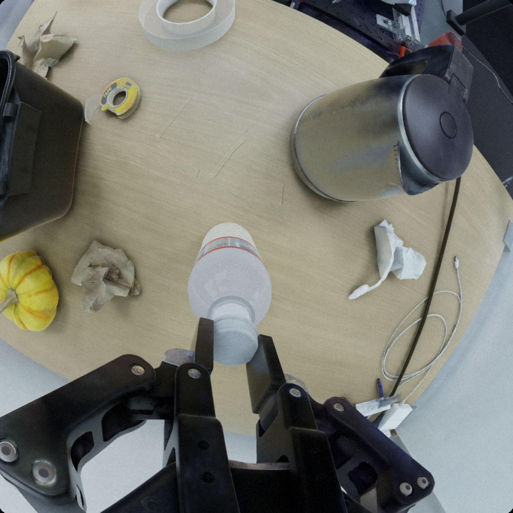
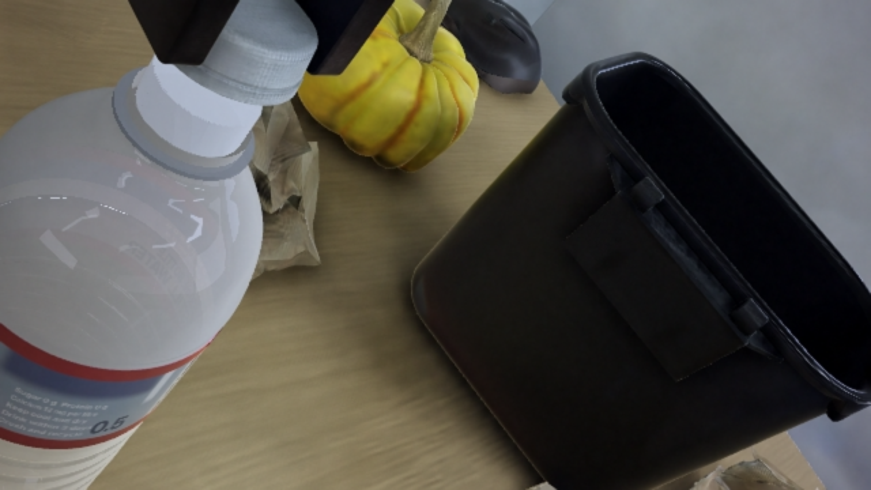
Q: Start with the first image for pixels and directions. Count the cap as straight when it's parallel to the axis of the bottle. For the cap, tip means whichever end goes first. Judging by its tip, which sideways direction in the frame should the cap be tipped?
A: Left
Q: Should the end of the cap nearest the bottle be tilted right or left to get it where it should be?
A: left
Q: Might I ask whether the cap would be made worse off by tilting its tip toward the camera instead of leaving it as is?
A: Yes
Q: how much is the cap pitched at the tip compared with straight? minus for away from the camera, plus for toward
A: +6°
